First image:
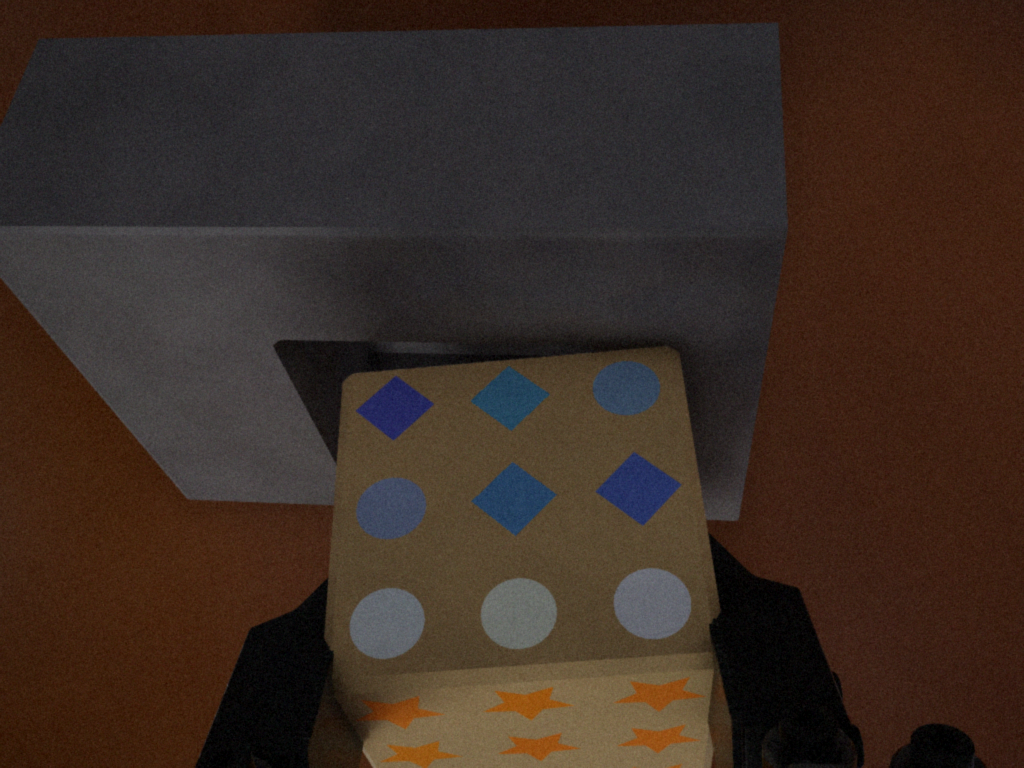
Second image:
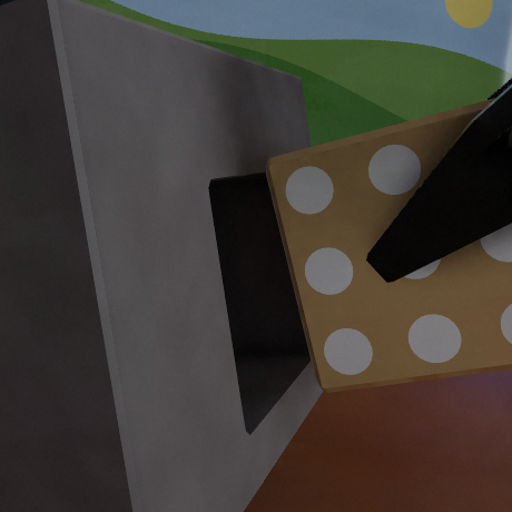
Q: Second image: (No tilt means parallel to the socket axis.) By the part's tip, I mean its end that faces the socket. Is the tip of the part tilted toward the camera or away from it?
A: toward
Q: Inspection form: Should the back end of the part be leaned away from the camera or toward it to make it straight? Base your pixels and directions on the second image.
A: The back end should be leaned 7° toward the camera.
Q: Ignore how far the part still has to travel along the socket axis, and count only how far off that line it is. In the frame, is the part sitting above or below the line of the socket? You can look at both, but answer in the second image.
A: Above
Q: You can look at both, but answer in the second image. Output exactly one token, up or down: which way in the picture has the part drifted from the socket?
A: up
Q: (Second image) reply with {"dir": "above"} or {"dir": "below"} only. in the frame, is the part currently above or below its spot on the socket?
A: {"dir": "above"}
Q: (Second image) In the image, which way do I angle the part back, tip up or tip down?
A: Tip up
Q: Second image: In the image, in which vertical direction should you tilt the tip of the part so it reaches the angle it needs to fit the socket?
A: Up
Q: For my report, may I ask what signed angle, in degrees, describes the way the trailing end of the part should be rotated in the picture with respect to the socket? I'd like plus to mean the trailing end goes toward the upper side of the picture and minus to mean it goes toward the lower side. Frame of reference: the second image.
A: -7°
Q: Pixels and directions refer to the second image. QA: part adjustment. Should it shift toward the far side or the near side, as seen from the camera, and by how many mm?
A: Near side, 12.6 mm
